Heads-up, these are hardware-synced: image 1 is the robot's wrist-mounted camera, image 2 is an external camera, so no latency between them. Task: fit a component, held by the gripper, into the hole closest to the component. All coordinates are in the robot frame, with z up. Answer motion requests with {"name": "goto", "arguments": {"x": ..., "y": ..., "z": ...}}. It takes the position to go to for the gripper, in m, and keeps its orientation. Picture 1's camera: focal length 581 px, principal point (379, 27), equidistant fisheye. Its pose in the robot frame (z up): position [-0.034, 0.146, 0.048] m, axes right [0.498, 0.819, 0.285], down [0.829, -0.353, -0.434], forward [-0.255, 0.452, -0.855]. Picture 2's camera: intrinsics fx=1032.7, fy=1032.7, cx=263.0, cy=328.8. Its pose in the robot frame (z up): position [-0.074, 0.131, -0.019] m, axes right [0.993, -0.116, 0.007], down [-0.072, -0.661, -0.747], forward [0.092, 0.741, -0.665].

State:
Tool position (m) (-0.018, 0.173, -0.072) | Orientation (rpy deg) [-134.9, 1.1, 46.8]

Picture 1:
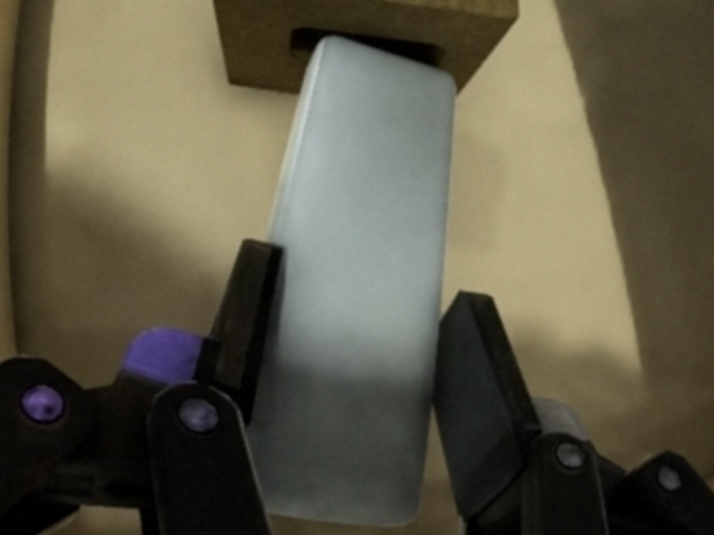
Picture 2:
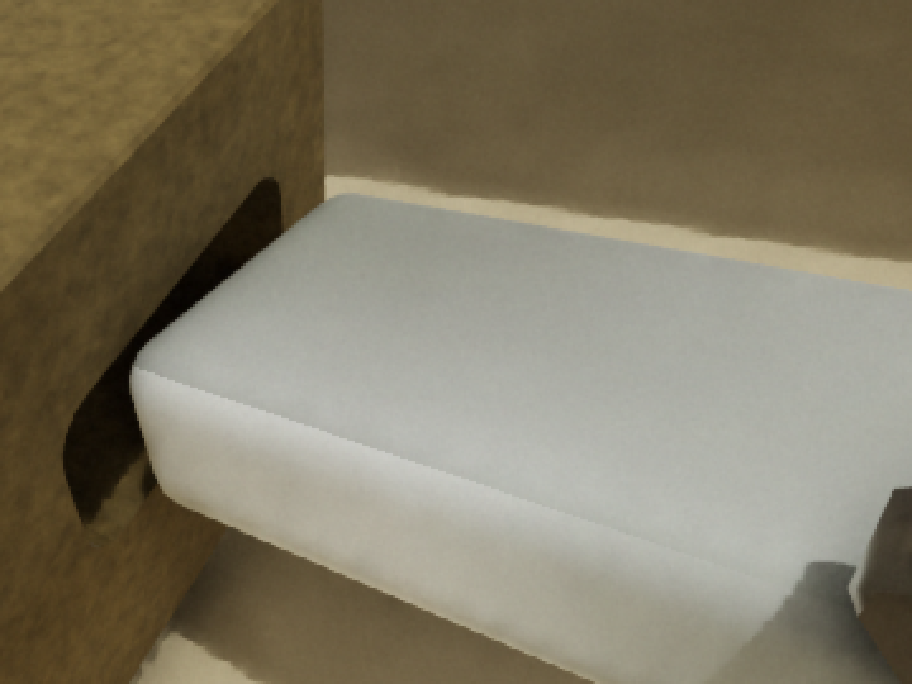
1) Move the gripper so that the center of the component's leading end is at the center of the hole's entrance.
{"name": "goto", "arguments": {"x": -0.024, "y": 0.171, "z": -0.074}}
